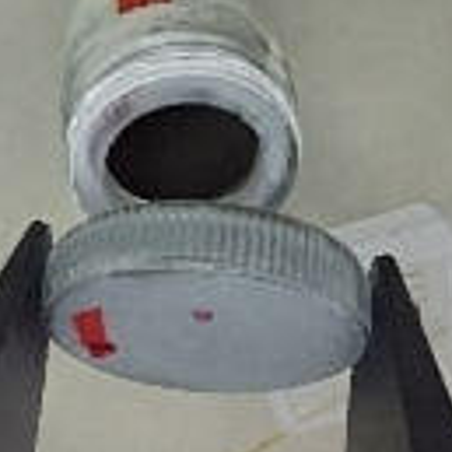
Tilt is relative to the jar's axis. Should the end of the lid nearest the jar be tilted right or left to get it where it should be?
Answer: left

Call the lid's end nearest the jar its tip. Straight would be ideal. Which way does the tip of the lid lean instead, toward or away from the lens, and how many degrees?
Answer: Toward the lens, 15.7°

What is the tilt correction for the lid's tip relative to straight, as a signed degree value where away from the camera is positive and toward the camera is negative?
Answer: +15.7°
